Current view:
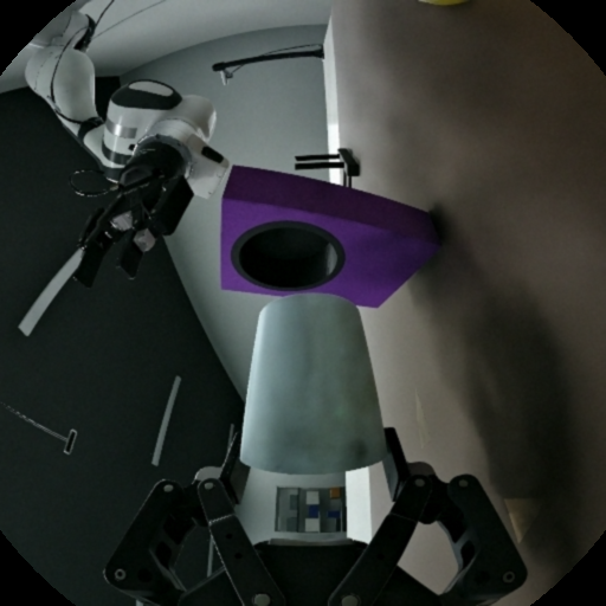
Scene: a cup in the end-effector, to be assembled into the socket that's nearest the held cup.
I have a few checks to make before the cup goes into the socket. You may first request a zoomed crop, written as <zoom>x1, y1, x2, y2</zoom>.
<zoom>150, 120, 510, 480</zoom>
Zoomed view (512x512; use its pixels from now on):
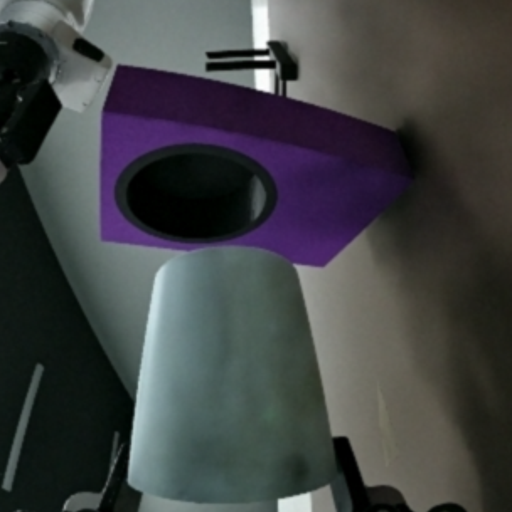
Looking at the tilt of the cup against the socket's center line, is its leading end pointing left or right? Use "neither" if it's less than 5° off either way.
neither
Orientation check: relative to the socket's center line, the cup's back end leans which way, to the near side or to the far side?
far side
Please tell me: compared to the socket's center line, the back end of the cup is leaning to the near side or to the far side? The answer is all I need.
far side
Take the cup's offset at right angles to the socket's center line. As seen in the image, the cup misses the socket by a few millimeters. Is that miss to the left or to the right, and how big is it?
To the right, 13.5 mm
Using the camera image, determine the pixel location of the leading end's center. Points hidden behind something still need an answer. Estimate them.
(226, 270)
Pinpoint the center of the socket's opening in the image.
(195, 202)
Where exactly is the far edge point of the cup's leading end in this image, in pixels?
(224, 291)
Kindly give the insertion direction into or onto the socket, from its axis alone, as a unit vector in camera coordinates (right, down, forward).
[-0.01, -0.88, 0.47]
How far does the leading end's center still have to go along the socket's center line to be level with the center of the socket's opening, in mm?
35.7 mm
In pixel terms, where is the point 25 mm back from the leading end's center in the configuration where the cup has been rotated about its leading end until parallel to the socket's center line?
(228, 328)
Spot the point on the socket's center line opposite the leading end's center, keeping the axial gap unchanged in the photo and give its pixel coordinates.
(193, 271)
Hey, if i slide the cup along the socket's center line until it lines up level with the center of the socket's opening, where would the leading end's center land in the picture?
(225, 201)
